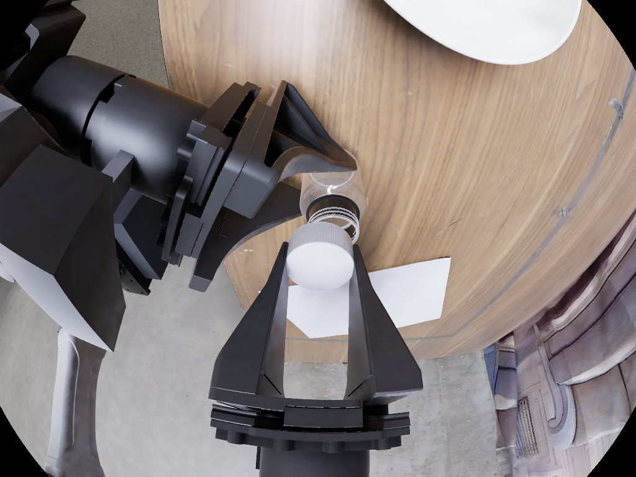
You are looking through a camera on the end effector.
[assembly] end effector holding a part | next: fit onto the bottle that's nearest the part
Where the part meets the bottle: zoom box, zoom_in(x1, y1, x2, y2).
zoom_in(250, 170, 410, 330)
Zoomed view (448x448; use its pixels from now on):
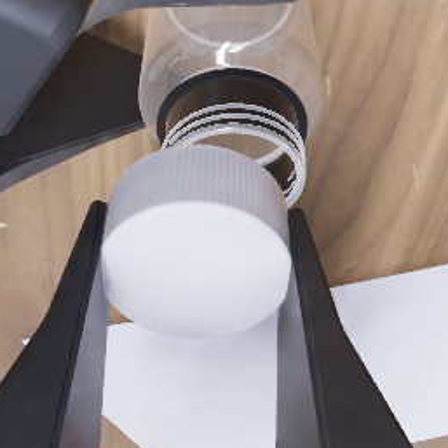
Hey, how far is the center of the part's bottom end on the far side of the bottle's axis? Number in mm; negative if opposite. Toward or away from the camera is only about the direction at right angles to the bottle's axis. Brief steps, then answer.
Leading end at x=193, y=213, bottle at x=232, y=181
Gap along the axis ≈ 13.5 mm
Pushed straight on, it lands at x=195, y=166
Its miss has a component of 15.1 px to the near side
Scale that way ≈ 3.13 px/mm
Offset = 15.1 / 3.13 = 4.8 mm
=> -4.8
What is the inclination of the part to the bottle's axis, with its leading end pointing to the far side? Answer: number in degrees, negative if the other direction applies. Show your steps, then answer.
If it were straight, the part would be seen about 50° from end-on
It's seen about 41° from end-on
Its rear end leans 50 - 41 = 9° to the near side, so its leading end points to the far side
=> 9
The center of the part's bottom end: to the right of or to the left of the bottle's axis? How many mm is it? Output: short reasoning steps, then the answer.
Leading end at x=193, y=213, bottle at x=232, y=181
Gap along the axis ≈ 13.5 mm
Pushed straight on, it lands at x=195, y=166
Its miss has a component of 37.4 px left
Scale that way ≈ 4.53 px/mm
Offset = 37.4 / 4.53 = 8.3 mm
=> Left, 8.3 mm
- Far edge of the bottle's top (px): x=230, y=228
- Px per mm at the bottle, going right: 4.5
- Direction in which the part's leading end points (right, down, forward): [0.04, -0.63, 0.77]
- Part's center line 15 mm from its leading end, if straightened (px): x=191, y=272
